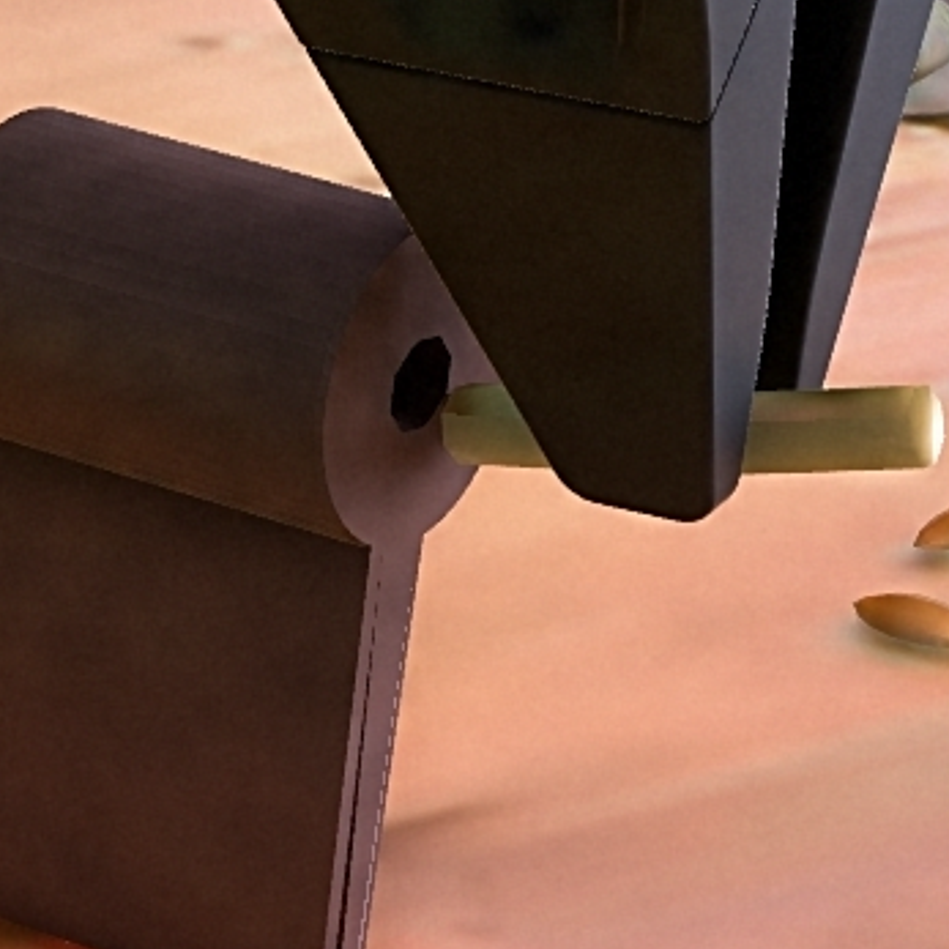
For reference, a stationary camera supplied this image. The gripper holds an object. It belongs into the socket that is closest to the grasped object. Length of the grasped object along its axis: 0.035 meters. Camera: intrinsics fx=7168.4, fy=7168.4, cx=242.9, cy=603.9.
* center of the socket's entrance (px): (420, 384)
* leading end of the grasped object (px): (462, 423)
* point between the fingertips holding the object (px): (675, 469)
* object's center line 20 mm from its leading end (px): (726, 426)
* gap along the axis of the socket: 1.7 mm
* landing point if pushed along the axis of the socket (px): (441, 417)
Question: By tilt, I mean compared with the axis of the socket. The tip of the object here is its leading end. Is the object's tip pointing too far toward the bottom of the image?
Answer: Yes
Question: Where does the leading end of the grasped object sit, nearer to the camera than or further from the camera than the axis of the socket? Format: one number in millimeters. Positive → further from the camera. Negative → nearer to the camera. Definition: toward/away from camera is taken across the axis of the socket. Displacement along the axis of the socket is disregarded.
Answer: 3.6
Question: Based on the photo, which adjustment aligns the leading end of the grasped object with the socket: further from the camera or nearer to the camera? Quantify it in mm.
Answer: 3.6 mm nearer
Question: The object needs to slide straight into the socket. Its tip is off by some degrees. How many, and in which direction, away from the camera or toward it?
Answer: 4 degrees, away from the camera.
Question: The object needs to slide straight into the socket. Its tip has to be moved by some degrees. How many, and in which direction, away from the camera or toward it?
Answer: 4 degrees, toward the camera.
